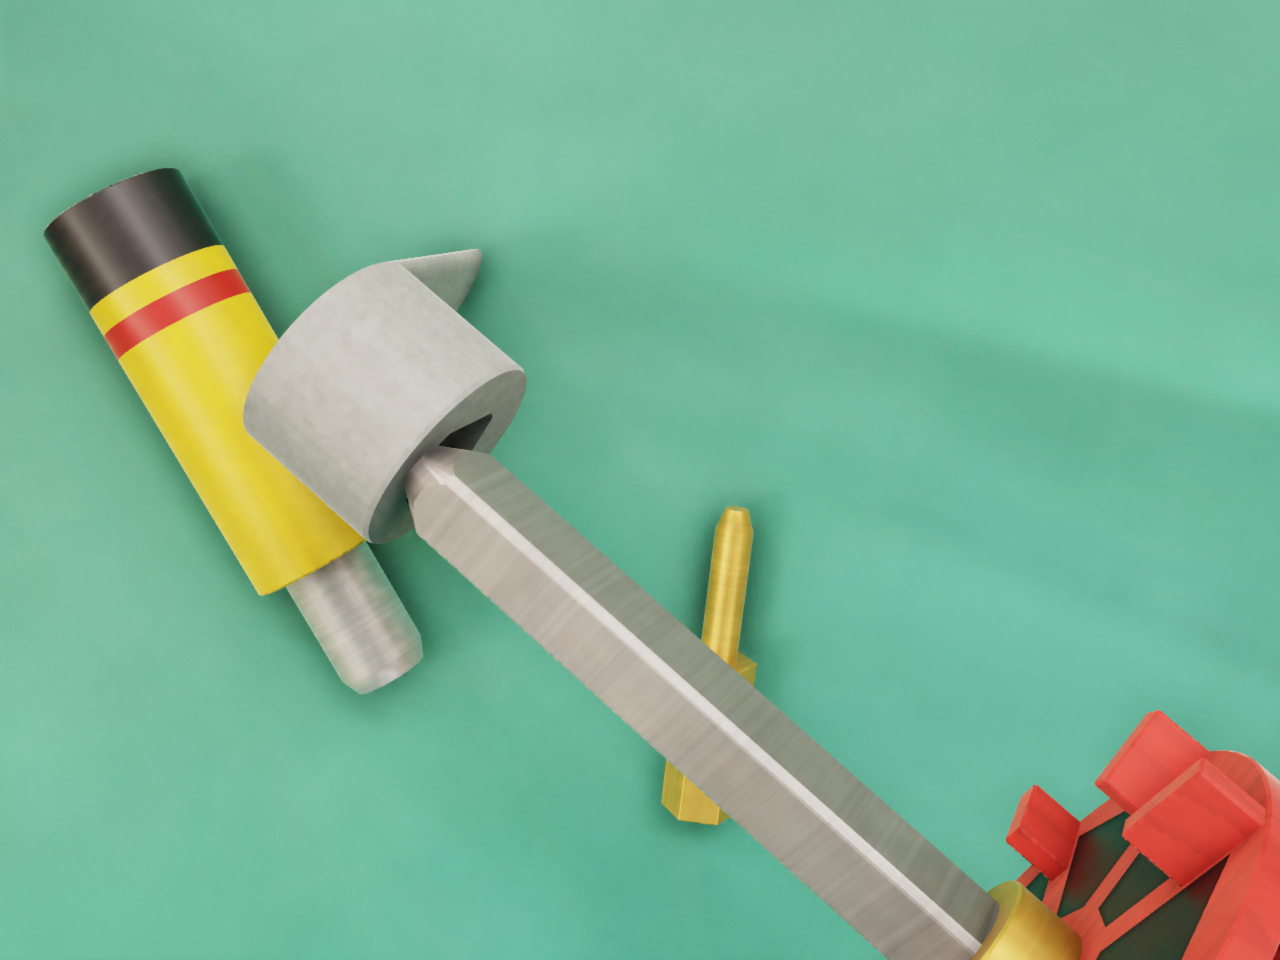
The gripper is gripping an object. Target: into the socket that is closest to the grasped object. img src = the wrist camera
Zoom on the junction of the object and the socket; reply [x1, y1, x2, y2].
[270, 330, 620, 680]
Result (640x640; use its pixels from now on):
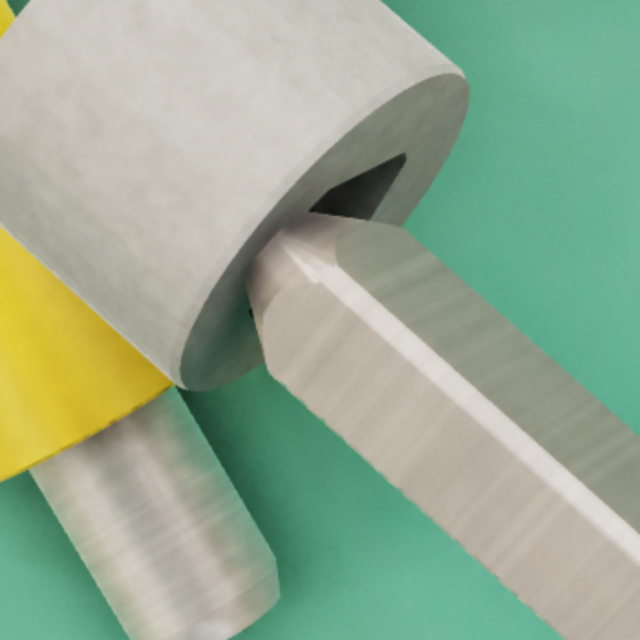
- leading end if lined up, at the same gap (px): [334, 239]
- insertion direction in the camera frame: [-0.75, -0.64, 0.15]
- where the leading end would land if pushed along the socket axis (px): [274, 244]
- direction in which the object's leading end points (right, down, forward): [-0.75, -0.65, 0.15]

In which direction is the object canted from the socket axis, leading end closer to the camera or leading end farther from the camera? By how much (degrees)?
0°
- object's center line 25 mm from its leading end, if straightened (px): [585, 518]
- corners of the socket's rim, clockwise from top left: [318, 194], [414, 147], [338, 270], [241, 323]

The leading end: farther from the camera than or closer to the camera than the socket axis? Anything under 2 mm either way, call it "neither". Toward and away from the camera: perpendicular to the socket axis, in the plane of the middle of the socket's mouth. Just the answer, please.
closer

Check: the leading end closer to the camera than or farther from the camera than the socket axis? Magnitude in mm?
closer, 8 mm
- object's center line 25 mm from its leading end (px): [583, 520]
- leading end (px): [280, 249]

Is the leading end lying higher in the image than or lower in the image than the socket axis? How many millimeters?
lower, 3 mm

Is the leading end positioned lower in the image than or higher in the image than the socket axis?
lower
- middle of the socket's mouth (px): [329, 234]
